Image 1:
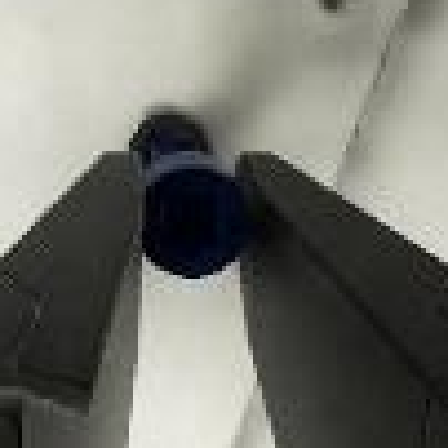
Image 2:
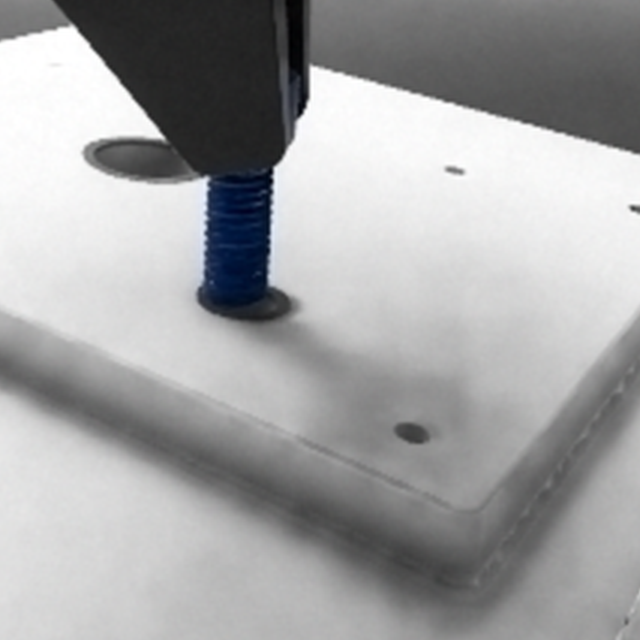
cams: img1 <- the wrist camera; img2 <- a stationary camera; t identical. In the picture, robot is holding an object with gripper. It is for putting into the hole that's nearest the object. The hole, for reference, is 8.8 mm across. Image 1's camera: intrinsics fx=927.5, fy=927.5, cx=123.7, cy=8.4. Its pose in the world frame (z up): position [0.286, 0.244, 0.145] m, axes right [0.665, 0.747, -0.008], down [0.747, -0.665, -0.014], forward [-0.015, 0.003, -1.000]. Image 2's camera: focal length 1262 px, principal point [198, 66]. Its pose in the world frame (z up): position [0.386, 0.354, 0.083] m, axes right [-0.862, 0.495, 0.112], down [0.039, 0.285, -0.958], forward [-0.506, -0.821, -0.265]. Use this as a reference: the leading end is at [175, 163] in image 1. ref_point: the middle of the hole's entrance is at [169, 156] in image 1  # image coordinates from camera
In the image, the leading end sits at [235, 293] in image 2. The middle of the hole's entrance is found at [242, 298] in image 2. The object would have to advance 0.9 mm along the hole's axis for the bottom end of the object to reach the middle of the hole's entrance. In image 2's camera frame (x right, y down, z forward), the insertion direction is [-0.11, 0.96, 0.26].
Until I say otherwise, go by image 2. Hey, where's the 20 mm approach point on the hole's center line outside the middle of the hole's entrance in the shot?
[263, 146]

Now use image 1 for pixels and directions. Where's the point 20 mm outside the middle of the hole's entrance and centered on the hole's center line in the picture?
[176, 180]

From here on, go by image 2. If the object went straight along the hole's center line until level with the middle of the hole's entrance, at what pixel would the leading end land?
[234, 300]

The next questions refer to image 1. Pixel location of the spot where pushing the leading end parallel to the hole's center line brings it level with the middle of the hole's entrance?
[175, 162]

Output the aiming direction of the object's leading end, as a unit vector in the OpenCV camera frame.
[-0.01, -0.06, 1.00]

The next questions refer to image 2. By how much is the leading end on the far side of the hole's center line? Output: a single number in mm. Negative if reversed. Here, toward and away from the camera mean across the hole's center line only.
-1

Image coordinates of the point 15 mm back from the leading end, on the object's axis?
[240, 178]

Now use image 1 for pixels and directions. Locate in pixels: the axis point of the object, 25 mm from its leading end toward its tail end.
[190, 214]

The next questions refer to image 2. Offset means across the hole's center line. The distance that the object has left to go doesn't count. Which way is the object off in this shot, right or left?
It's off to the left.
